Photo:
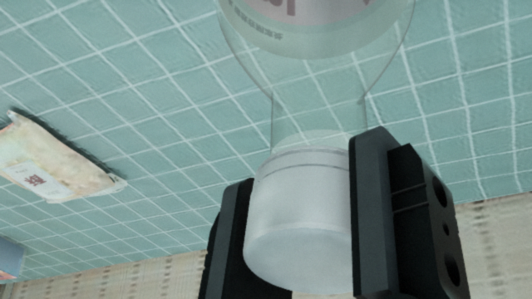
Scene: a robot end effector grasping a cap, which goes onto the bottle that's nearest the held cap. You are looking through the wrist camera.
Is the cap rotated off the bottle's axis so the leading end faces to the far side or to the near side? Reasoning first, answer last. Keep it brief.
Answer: If it were straight, the cap would be seen about 61° from end-on
It's seen about 54° from end-on
Its tail end leans 61 - 54 = 7° to the near side, so its leading end points to the far side
Answer: Far side
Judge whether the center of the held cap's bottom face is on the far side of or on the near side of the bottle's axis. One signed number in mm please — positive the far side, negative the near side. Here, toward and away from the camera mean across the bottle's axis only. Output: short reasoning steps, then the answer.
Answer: Leading end at [318, 185], bottle at [319, 158]
Gap along the axis ≈ 11.4 mm
Pushed straight on, it lands at [317, 146]
Its miss has a component of 12.1 px to the near side
Scale that way ≈ 2.12 px/mm
Offset = 12.1 / 2.12 = 5.7 mm
Answer: -5.7
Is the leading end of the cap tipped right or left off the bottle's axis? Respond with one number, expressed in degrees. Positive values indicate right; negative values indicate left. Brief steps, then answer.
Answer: Leading end at [318, 185]
20 mm back along its center line: [313, 261]
If it were straight, that would be at [321, 266]
The difference has a component of 7.1 px left
At about 4.66 px/mm, that's 7.1 / 4.66 = 1.5 mm
Its tail end leans asin(1.5 / 20) = 4° that way, so its leading end points right
Answer: 4
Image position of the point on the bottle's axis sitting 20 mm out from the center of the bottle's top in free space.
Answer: [322, 229]
